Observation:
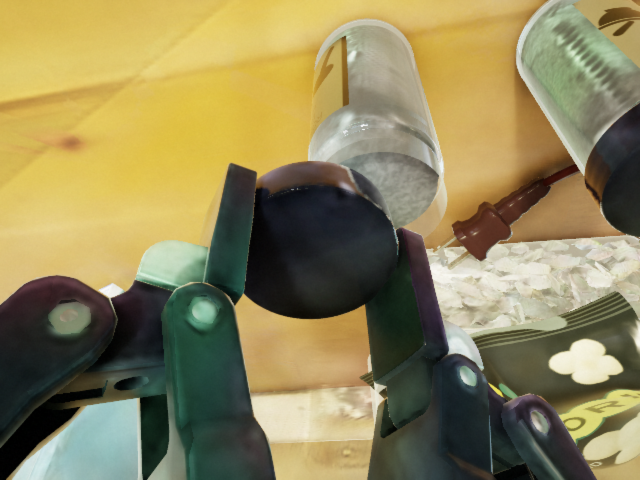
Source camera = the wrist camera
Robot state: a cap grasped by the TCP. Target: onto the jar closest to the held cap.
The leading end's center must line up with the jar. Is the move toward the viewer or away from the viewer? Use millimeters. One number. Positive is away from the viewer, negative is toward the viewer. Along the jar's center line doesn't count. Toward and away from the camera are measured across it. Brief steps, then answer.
Leading end at [311, 232], jar at [376, 190]
Gap along the axis ≈ 16.1 mm
Pushed straight on, it lands at [313, 194]
Its miss has a component of 3.0 px away from the viewer
Scale that way ≈ 2.53 px/mm
Offset = 3.0 / 2.53 = 1.2 mm
Answer: -1.2
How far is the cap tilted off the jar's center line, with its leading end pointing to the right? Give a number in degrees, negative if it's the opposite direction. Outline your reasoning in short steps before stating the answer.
Leading end at [311, 232]
10 mm back along its center line: [313, 254]
If it were straight, that would be at [310, 258]
The difference has a component of 3.2 px to the right
At about 3.77 px/mm, that's 3.2 / 3.77 = 0.8 mm
Its back end leans asin(0.8 / 10) = 5° that way, so its leading end points to the left
Answer: -5
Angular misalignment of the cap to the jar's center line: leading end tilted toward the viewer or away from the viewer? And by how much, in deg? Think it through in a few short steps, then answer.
If it were straight, the cap would be seen about 45° from end-on
It's seen about 36° from end-on
Its back end leans 45 - 36 = 9° toward the viewer, so its leading end points away from the viewer
Answer: 9° away
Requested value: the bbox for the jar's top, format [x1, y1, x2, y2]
[315, 138, 438, 232]
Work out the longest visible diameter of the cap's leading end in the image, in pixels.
159
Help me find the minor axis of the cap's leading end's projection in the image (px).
129
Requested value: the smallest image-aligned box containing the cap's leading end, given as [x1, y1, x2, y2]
[232, 160, 390, 289]
